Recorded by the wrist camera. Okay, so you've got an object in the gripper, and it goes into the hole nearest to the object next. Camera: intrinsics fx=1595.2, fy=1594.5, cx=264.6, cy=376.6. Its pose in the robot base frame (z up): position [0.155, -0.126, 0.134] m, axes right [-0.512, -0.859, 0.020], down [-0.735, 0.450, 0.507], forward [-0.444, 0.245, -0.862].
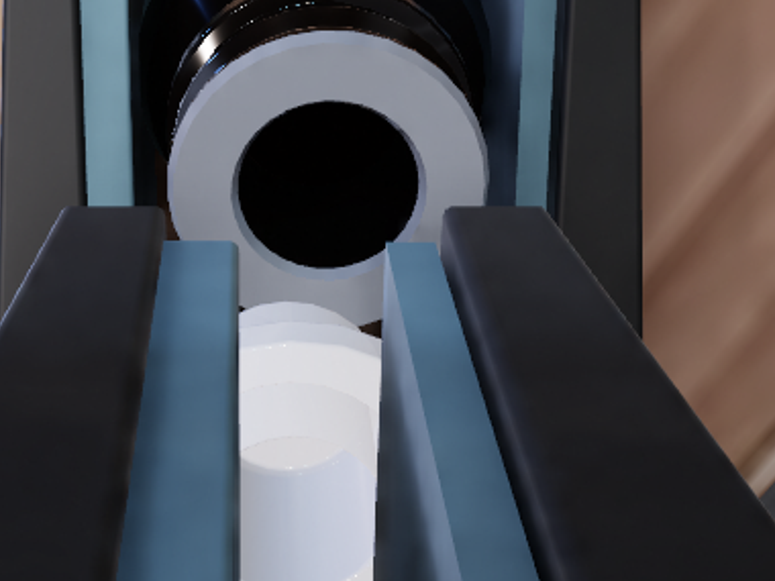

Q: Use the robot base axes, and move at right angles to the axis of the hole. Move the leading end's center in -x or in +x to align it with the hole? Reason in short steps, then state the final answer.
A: Move right ≈ 3.3 mm, along [-0.42, -0.91, 0.00]
Move away from the camera ≈ -2.8 mm, along [-0.91, 0.42, 0.00]
x: 3.3 × -0.42 + -2.8 × -0.91 = 1.2 mm
Answer: +x
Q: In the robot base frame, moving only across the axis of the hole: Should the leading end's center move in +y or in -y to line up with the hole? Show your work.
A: Move right ≈ 3.3 mm, along [-0.42, -0.91, 0.00]
Move away from the camera ≈ -2.8 mm, along [-0.91, 0.42, 0.00]
y: 3.3 × -0.91 + -2.8 × 0.42 = -4.2 mm
Answer: -y
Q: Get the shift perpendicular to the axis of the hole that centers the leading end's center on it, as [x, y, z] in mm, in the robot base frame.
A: [1.1, -4.2, 0.0]
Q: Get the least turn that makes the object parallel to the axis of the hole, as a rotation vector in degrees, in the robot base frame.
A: [-2, -4, 0]
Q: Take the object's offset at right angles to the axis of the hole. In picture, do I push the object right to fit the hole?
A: Yes
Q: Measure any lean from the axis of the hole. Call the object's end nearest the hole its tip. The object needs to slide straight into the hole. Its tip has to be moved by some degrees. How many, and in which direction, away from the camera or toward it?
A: 4 degrees, toward the camera.
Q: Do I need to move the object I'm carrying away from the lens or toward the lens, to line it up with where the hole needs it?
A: I need to move it toward the lens.
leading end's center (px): (286, 390)
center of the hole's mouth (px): (329, 193)
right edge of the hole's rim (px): (422, 183)
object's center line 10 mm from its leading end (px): (292, 491)
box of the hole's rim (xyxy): [236, 105, 421, 276]
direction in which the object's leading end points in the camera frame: [-0.01, -0.44, 0.90]
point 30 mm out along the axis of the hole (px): (366, 478)
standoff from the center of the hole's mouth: 17.6 mm
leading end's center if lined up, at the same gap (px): (348, 337)
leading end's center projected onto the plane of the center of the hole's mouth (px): (277, 240)
